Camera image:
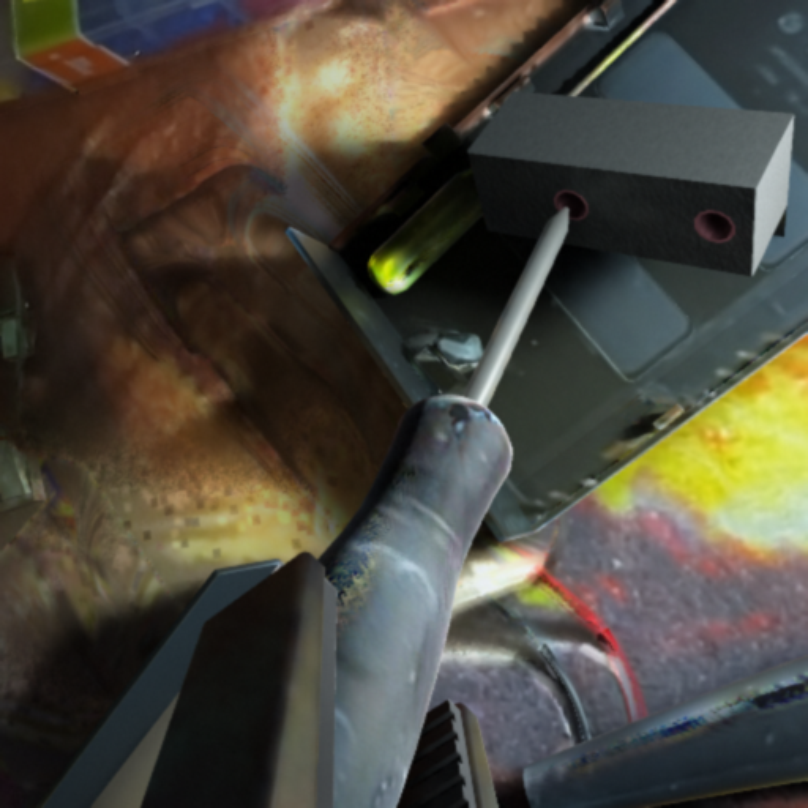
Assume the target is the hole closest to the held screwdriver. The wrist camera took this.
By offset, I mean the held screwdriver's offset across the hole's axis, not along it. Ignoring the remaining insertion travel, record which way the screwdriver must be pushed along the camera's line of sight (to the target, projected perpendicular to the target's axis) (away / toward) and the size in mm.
Away, 1.7 mm
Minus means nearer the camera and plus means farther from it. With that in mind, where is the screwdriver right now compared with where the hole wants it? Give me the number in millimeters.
-1.7 mm
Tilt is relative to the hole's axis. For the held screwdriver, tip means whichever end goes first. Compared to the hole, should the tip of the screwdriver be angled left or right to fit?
Right.
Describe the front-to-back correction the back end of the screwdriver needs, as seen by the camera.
Leaning away from the camera
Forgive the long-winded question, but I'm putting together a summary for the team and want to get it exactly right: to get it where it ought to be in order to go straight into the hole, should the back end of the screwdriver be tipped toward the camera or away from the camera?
Away
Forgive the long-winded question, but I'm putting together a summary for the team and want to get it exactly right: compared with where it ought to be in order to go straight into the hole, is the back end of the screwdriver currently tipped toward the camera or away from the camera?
Toward
